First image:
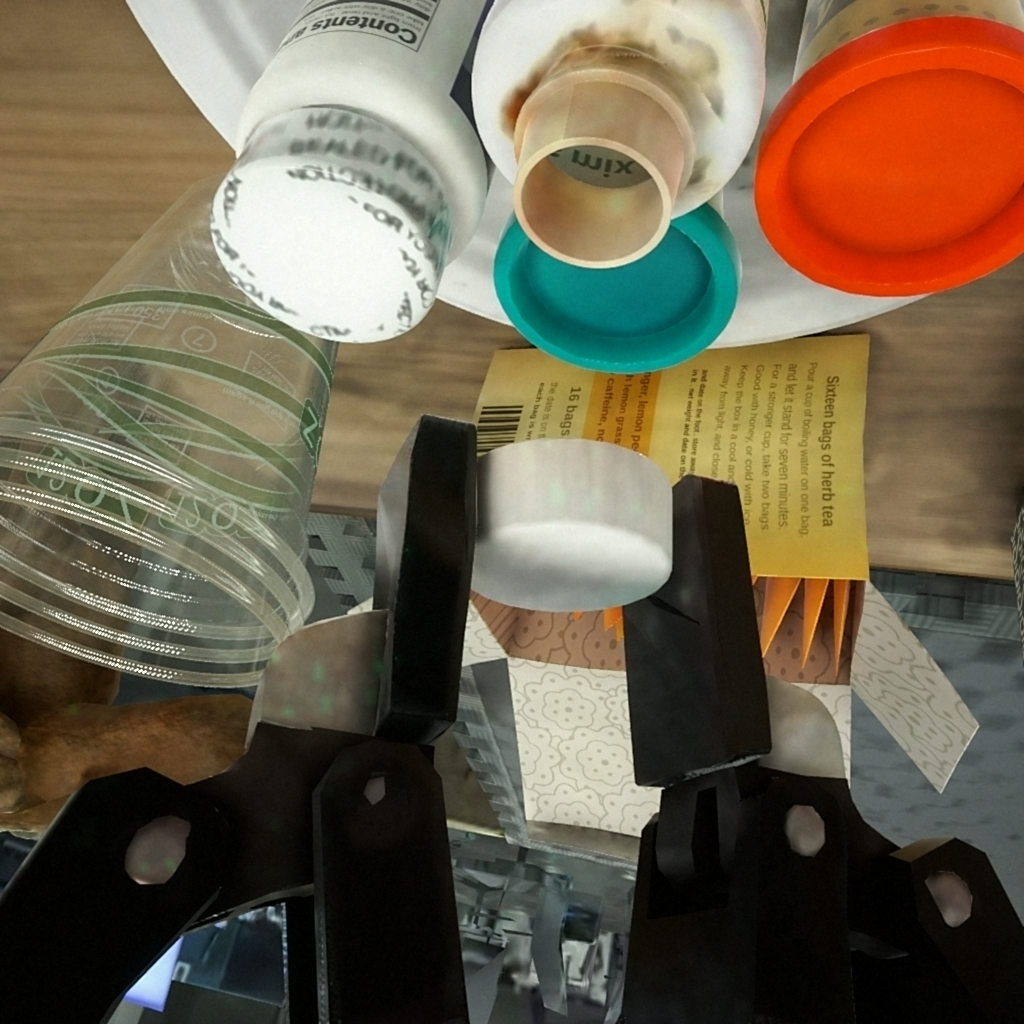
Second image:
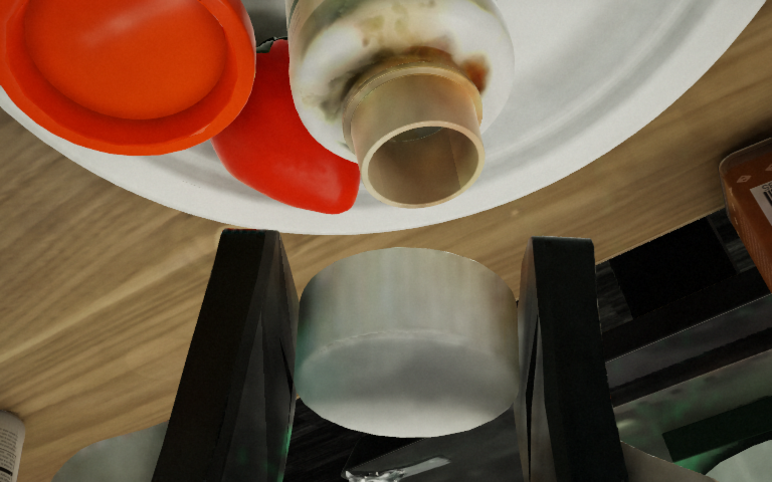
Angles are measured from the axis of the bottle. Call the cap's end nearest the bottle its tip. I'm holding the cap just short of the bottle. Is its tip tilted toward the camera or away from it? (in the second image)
Away from the camera.

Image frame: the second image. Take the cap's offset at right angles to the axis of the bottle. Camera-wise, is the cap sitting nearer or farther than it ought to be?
nearer

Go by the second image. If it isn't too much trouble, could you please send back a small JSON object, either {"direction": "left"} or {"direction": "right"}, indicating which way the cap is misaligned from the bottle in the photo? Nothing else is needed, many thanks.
{"direction": "left"}

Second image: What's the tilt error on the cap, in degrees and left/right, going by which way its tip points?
10° right

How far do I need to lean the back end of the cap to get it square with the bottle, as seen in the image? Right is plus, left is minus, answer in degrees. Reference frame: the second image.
10°
